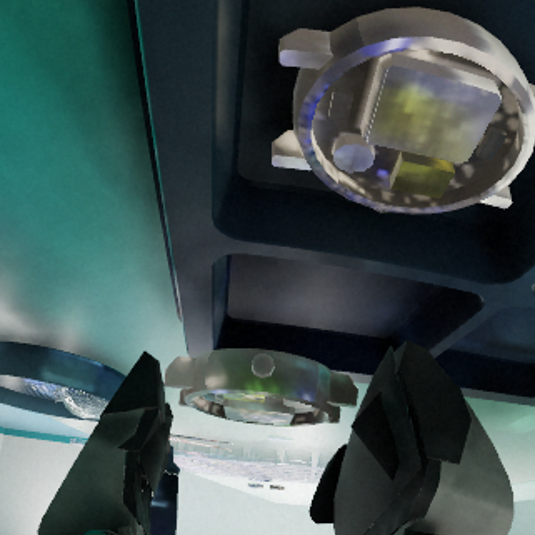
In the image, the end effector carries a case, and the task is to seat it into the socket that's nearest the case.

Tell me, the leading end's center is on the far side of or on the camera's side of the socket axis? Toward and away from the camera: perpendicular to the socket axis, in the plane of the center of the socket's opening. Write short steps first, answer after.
Leading end at (263, 371), socket at (329, 330)
Gap along the axis ≈ 15.0 mm
Pushed straight in, it lands at (268, 315)
Its miss has a component of 11.2 px towards the camera
Scale that way ≈ 1.58 px/mm
Offset = 11.2 / 1.58 = 7.1 mm
Answer: Camera's side
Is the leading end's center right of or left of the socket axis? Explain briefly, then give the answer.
Leading end at (263, 371), socket at (329, 330)
Gap along the axis ≈ 15.0 mm
Pushed straight in, it lands at (268, 315)
Its miss has a component of 62.2 px left
Scale that way ≈ 3.85 px/mm
Offset = 62.2 / 3.85 = 16.2 mm
Answer: Left
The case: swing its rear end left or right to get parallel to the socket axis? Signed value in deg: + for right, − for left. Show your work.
Leading end at (263, 371)
10 mm back along its center line: (258, 411)
If it were straight, that would be at (259, 411)
The difference has a component of 0.8 px left
At about 4.22 px/mm, that's 0.8 / 4.22 = 0.2 mm
Its rear end leans asin(0.2 / 10) = 1° that way, so its leading end points right
Answer: 1
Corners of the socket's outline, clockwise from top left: (214, 251), (493, 298), (392, 377), (214, 355)
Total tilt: 1 degree
